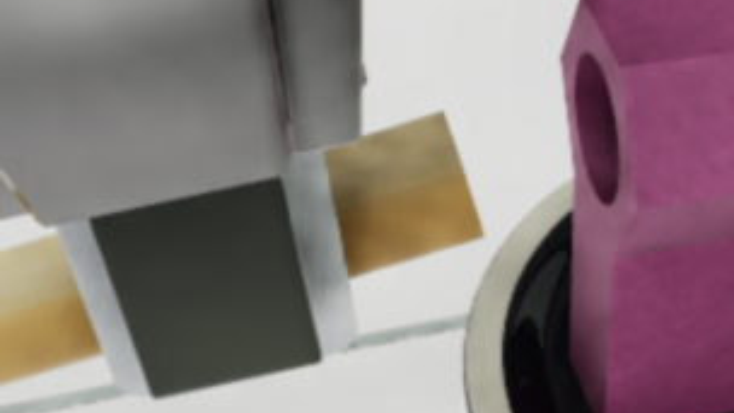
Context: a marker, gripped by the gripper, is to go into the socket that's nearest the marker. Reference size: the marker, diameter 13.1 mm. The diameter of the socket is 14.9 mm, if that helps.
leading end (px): [463, 174]
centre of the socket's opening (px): [596, 128]
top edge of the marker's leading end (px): [442, 110]
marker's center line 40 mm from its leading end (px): [33, 308]
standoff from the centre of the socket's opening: 11 mm
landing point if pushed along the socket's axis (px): [578, 156]
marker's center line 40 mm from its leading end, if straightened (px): [7, 242]
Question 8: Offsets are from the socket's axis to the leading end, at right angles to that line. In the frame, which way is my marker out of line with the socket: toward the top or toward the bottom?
bottom
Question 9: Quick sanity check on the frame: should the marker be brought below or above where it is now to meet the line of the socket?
Above
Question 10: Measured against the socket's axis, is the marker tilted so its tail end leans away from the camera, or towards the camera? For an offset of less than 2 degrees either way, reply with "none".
away
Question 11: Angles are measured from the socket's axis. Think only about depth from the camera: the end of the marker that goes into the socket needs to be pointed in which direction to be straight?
Away from the camera
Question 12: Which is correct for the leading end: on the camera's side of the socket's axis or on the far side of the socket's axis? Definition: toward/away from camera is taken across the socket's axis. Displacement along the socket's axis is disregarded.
far side
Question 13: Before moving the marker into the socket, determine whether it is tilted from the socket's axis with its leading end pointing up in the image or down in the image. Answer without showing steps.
up
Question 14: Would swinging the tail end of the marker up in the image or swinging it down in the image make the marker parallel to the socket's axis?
up
